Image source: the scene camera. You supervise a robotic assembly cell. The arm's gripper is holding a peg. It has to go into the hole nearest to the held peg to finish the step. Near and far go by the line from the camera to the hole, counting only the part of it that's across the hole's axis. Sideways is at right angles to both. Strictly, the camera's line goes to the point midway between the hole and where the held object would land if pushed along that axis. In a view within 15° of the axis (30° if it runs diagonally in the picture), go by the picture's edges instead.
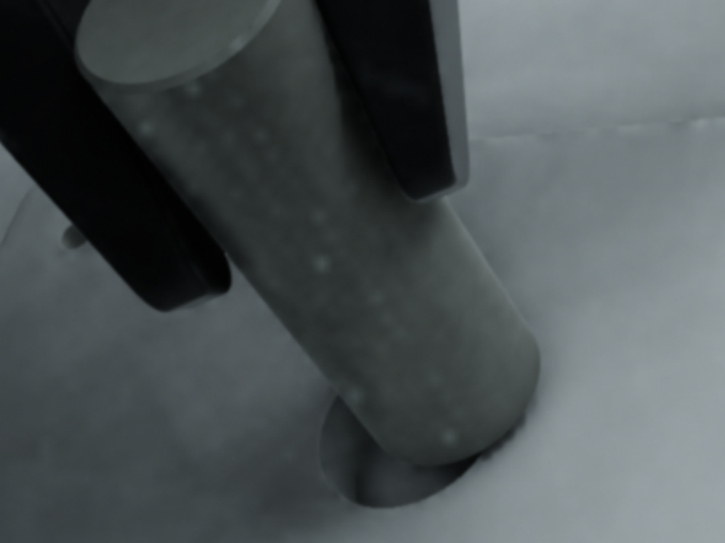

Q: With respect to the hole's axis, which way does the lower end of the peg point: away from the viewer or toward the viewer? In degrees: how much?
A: Away, 1 degree

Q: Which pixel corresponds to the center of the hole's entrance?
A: (410, 417)

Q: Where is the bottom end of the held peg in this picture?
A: (455, 386)

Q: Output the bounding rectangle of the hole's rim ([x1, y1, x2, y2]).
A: [320, 334, 501, 506]

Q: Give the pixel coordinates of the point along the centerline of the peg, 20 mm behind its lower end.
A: (358, 251)

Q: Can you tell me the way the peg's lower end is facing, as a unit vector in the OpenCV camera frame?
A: [0.28, 0.65, 0.70]

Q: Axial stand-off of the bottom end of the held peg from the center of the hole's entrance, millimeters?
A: 0.8 mm

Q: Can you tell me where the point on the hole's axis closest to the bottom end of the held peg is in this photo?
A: (406, 412)

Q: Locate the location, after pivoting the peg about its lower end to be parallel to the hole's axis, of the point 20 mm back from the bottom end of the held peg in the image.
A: (353, 251)

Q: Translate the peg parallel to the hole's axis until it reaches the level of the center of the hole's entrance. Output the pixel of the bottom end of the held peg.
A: (459, 391)

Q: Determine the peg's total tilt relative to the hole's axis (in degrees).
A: 1 degree
